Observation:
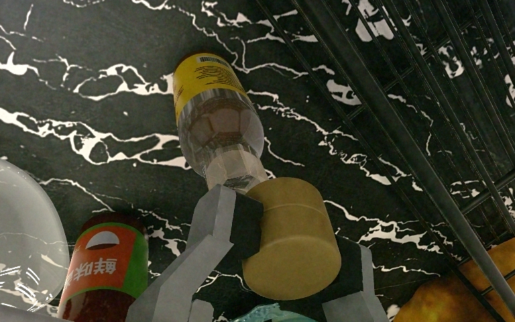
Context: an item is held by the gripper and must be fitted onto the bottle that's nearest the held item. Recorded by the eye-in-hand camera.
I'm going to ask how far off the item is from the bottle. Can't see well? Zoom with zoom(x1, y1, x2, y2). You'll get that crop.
zoom(130, 80, 330, 280)
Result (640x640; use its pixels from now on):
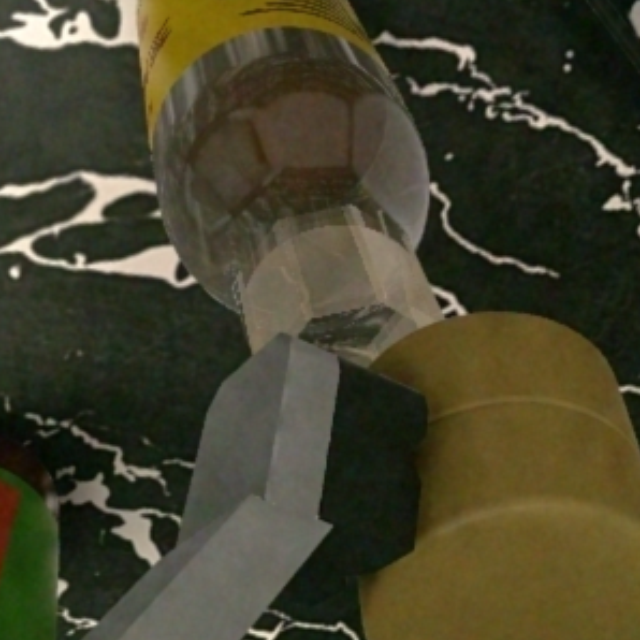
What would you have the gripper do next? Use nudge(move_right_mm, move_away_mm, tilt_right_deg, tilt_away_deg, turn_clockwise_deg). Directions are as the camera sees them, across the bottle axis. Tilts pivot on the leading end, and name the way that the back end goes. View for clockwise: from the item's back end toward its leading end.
nudge(-11.3, -0.2, 8, -7, 0)
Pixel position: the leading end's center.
(480, 415)
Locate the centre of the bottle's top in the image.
(358, 382)
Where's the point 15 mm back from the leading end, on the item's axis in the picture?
(503, 522)
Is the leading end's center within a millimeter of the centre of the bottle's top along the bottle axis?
no
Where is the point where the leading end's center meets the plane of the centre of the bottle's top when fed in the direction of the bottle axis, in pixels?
(450, 348)
